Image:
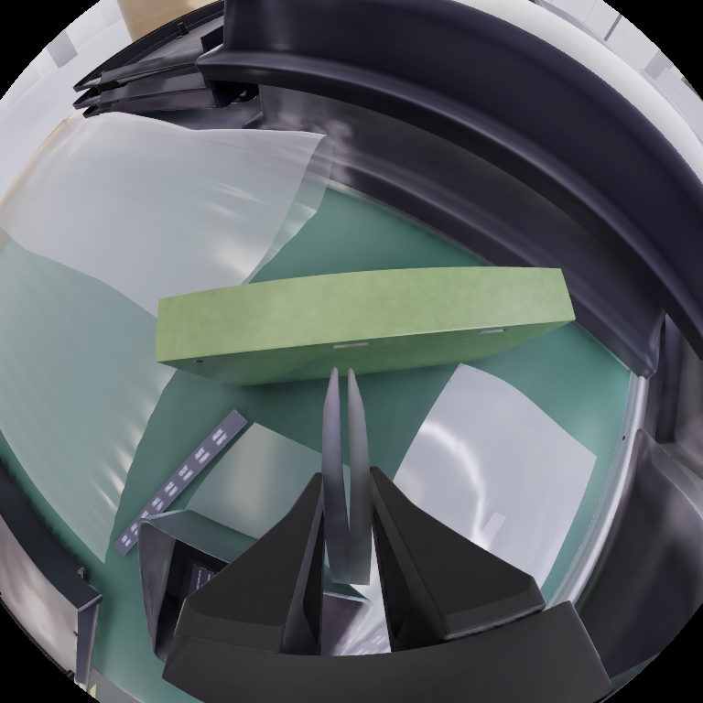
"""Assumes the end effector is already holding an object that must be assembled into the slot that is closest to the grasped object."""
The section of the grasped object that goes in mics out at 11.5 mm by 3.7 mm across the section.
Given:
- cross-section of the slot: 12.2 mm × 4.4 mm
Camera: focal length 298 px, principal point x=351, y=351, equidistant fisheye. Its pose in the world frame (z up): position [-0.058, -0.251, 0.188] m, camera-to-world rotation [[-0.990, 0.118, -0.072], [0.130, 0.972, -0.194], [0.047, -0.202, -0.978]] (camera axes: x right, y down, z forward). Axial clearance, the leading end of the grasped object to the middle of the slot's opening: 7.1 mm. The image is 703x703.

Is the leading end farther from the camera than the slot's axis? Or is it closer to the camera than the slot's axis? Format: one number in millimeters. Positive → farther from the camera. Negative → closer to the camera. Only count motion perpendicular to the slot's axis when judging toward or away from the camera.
-0.2
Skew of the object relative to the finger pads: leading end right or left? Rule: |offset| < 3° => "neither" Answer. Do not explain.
neither
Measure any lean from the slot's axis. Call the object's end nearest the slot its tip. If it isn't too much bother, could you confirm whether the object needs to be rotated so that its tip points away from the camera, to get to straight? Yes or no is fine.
Yes
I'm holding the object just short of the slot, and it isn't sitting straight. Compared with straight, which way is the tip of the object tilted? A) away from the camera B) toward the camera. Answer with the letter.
B
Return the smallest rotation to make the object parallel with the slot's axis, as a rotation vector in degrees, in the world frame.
[16, 0, 4]
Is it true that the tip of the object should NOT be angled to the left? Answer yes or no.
no
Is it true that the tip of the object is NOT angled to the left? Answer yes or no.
yes
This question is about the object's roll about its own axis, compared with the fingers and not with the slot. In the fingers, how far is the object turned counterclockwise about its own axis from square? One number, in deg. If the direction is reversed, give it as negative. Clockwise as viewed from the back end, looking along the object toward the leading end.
7
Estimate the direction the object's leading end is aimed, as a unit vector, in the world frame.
[-0.08, -0.96, 0.28]
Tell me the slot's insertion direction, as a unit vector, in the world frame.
[-0.02, -1.00, 0.00]
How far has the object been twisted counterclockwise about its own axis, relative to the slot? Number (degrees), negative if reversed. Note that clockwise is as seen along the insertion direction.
8
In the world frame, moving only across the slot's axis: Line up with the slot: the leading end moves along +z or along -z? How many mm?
0.0 mm
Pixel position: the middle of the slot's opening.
x=351, y=345
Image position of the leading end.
x=342, y=366
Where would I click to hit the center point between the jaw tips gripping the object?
x=346, y=481
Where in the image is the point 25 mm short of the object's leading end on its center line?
x=344, y=435
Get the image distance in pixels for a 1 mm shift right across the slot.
2.9
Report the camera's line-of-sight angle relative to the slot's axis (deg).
78
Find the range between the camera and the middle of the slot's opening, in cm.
10.3 cm
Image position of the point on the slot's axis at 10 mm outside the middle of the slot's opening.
x=354, y=373
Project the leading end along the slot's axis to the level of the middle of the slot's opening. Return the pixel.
x=340, y=346
